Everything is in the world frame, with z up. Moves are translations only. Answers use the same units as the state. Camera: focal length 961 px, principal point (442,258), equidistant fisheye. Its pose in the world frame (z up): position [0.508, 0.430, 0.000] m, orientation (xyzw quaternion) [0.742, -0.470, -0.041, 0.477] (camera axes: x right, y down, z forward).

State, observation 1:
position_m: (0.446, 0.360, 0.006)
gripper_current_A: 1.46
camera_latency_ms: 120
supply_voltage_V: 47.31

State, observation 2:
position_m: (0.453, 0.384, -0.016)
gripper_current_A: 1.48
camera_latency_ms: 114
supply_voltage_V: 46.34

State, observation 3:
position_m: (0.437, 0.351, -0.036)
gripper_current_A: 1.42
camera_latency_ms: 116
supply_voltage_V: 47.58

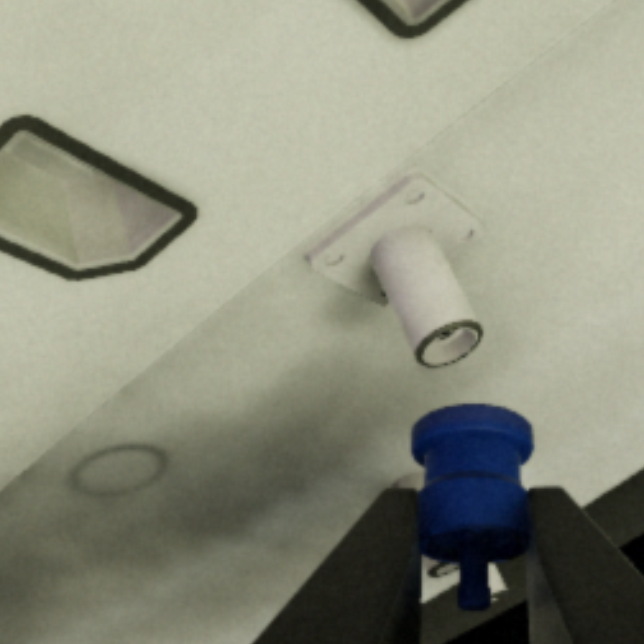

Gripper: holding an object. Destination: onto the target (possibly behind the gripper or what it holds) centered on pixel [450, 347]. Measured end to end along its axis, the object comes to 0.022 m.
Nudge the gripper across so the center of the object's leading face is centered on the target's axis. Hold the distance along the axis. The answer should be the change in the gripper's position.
(0.007, 0.005, 0.000)
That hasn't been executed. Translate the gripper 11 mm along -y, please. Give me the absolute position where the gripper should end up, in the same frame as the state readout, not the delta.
(0.437, 0.340, -0.036)
